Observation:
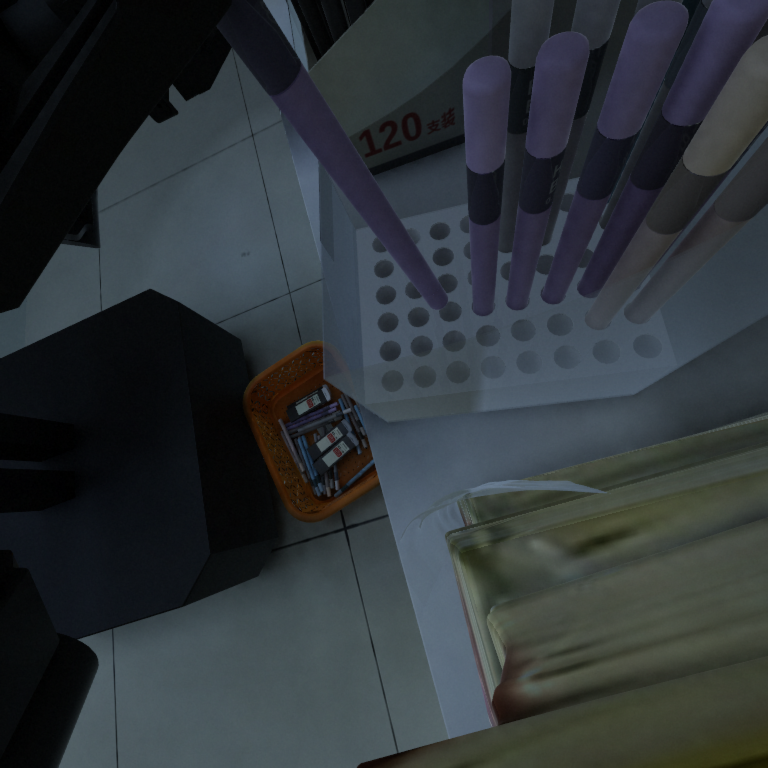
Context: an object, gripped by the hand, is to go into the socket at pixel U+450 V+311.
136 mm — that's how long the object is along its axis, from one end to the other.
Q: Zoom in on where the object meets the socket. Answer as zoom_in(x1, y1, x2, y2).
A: zoom_in(400, 270, 500, 370)
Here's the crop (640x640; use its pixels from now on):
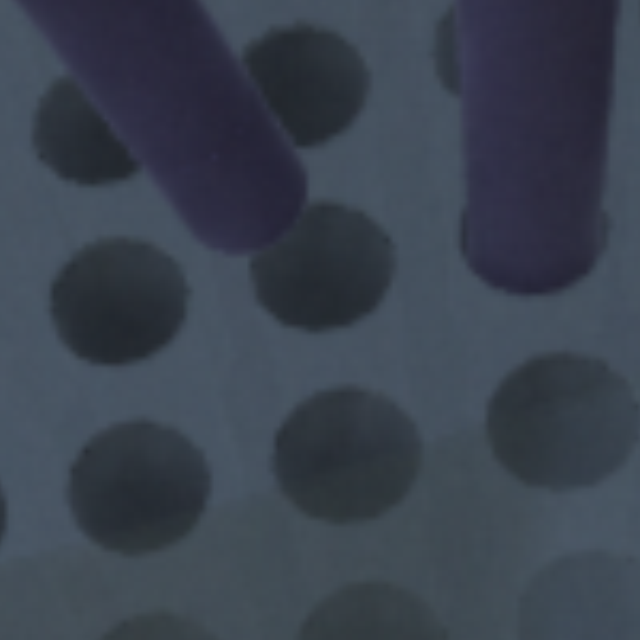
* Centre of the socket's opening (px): (321, 264)
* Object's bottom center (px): (251, 203)
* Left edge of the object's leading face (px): (190, 225)
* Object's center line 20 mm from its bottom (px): (146, 52)
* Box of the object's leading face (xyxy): [190, 145, 313, 263]
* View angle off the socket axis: 26°
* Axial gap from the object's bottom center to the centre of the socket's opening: 3.3 mm
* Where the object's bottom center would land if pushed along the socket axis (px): (256, 226)
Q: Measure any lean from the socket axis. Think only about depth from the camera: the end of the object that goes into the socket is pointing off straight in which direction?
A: Toward the camera
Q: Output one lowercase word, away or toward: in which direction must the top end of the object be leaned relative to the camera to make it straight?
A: toward
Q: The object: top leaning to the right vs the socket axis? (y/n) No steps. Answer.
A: No
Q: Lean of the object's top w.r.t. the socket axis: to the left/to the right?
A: Left
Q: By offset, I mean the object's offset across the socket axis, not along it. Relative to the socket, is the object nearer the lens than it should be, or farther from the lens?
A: Farther
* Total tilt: 12°
